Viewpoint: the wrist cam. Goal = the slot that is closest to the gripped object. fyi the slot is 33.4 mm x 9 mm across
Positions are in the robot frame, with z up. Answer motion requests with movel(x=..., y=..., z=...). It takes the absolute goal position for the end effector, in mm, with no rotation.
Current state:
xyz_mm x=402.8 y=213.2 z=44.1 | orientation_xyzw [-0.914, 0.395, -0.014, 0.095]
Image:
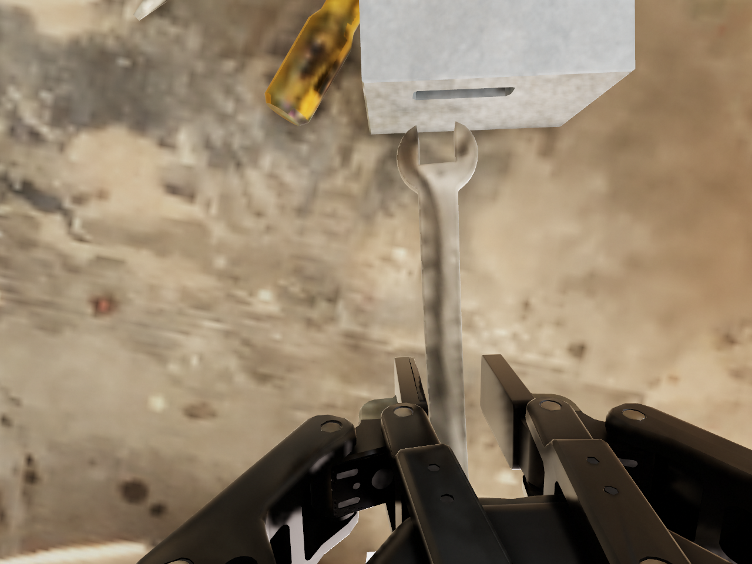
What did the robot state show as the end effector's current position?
x=402.8 y=213.2 z=44.1

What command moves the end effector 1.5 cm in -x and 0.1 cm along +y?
movel(x=387.8, y=214.2, z=44.1)
